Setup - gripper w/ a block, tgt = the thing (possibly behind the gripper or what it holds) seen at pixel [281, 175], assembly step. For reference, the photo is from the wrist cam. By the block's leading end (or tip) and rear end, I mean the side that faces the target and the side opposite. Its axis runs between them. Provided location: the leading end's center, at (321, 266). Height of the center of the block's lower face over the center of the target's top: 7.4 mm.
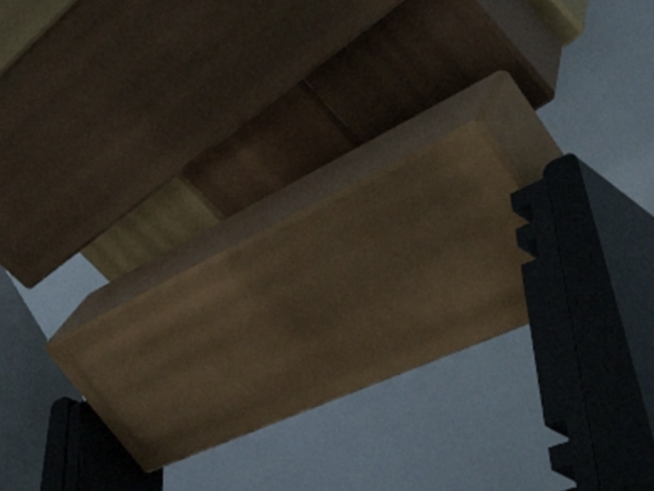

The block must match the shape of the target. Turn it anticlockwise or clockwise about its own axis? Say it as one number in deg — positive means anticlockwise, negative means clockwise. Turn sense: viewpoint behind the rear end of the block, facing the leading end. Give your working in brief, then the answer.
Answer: Across its leading end, its midline runs from (268, 194) to (373, 335)
Matched to the target, that would run from (262, 197) to (379, 332)
So it's rolled about 5° clockwise
Final answer: 5
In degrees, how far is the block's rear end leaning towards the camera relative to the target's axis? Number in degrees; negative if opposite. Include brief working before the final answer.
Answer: Leading end at (321, 266)
10 mm back along its center line: (293, 311)
If it were straight, that would be at (302, 317)
The difference has a component of 1.3 px nearer to the camera
At about 6.61 px/mm, that's 1.3 / 6.61 = 0.2 mm
Its rear end leans asin(0.2 / 10) = 1° that way, so its leading end points further from the camera
Final answer: 1
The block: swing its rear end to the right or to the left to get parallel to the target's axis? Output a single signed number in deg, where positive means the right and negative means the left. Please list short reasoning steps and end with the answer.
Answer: Leading end at (321, 266)
10 mm back along its center line: (293, 311)
If it were straight, that would be at (302, 317)
The difference has a component of 9.8 px to the left
At about 8.78 px/mm, that's 9.8 / 8.78 = 1.1 mm
Its rear end leans asin(1.1 / 10) = 6° that way, so its leading end points to the right
Final answer: 6
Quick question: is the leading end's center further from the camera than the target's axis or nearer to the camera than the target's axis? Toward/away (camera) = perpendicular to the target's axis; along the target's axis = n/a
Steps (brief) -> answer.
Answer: Leading end at (321, 266), target at (281, 175)
Gap along the axis ≈ 7.4 mm
Pushed straight on, it lands at (334, 232)
Its miss has a component of 31.3 px further from the camera
Scale that way ≈ 6.52 px/mm
Offset = 31.3 / 6.52 = 4.8 mm
Final answer: Further
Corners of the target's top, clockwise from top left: (159, 157), (284, 60), (409, 195), (279, 277)
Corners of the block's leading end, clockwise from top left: (87, 293), (506, 64), (618, 231), (185, 415)
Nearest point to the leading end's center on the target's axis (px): (266, 208)
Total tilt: 7°
